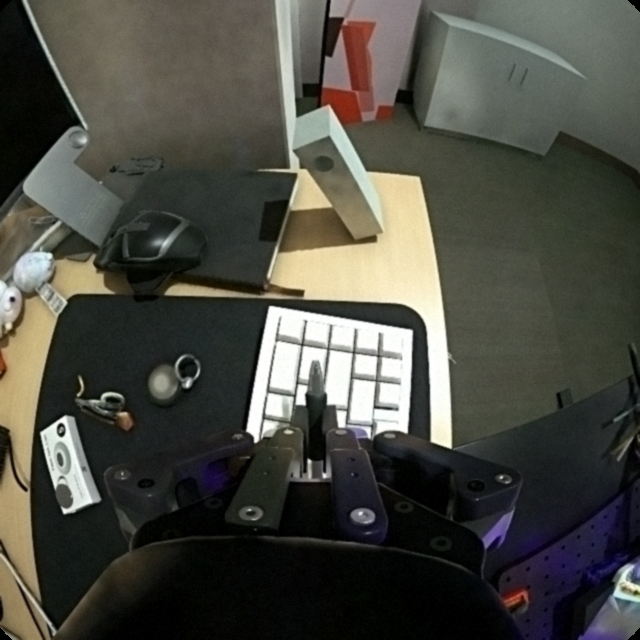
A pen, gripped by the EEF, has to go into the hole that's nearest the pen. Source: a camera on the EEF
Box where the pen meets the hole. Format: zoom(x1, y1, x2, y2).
zoom(110, 100, 490, 480)
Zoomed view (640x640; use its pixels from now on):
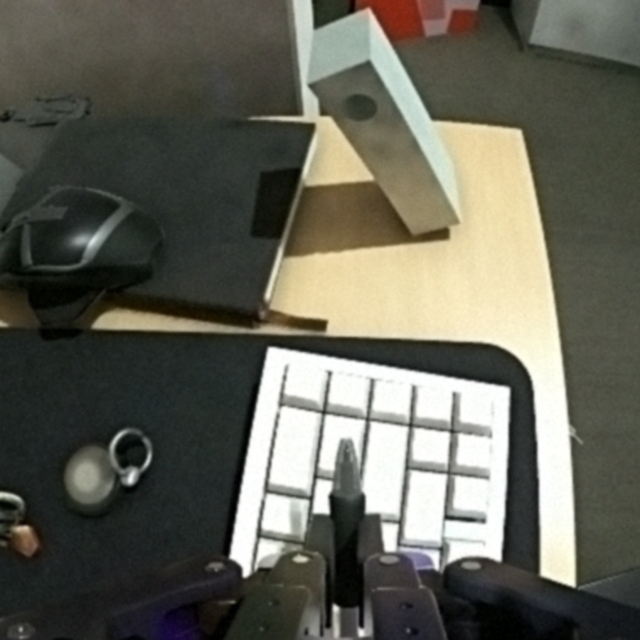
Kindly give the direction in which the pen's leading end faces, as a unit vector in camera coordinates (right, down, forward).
[-0.01, -1.00, -0.05]
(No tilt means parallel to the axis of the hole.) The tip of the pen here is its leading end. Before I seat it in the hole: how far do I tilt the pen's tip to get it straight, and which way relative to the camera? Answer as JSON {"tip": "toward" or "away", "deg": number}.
{"tip": "away", "deg": 25}
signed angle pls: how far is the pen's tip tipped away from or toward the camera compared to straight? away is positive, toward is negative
-25°
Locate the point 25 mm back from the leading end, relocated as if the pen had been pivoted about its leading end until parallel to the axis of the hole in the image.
(344, 521)
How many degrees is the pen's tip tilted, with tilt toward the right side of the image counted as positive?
-2°
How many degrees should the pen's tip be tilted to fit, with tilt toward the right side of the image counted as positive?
2°
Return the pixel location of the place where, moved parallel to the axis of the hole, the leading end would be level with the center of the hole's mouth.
(353, 107)
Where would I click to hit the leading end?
(346, 438)
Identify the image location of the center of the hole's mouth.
(359, 108)
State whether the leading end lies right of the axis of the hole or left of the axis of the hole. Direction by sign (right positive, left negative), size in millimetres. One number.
-2.5
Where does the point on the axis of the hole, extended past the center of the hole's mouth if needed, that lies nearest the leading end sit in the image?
(354, 439)
